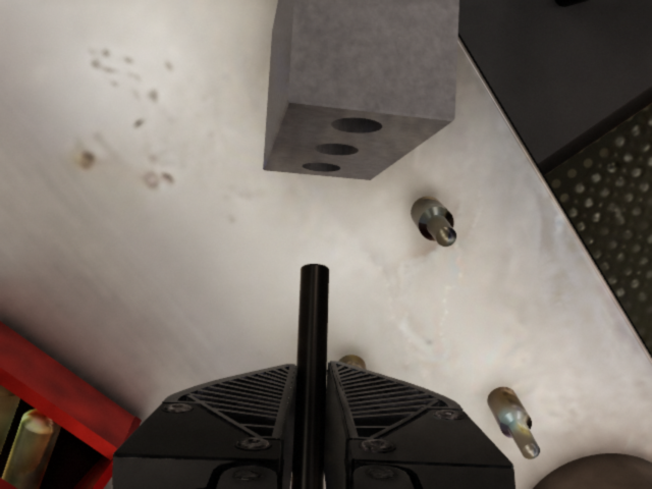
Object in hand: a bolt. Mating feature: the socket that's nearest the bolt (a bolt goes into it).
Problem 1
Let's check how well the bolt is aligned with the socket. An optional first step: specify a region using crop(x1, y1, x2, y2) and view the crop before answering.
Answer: crop(140, 60, 460, 380)
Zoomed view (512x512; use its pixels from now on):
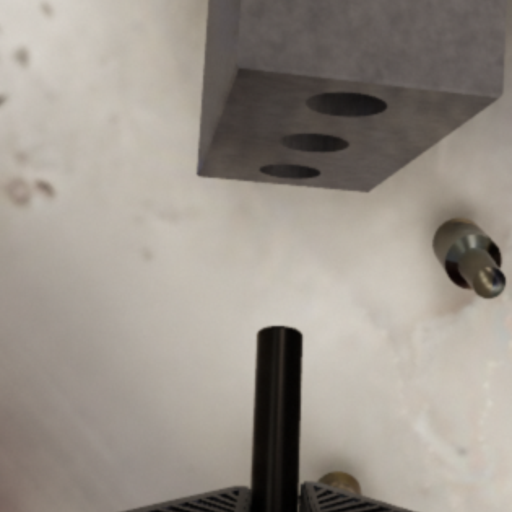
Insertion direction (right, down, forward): [0.06, -0.99, 0.09]
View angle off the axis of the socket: 75.7 deg
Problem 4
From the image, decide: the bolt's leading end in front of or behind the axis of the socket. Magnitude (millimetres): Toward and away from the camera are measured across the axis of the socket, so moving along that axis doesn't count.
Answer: 0.3 mm behind
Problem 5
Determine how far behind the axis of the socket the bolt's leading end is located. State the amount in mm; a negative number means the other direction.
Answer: +0.3
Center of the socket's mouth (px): (313, 143)
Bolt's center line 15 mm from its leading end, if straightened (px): (274, 417)
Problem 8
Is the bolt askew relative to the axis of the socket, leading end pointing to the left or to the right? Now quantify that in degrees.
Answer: 1.5 deg left
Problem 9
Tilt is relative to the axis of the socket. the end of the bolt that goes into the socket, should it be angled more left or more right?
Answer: right
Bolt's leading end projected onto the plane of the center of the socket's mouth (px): (290, 142)
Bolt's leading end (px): (279, 331)
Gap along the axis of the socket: 34.2 mm
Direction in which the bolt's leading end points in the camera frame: [0.03, -0.95, 0.31]
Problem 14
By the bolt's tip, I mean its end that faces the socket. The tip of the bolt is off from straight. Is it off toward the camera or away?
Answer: away
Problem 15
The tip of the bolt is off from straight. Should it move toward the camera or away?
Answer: toward
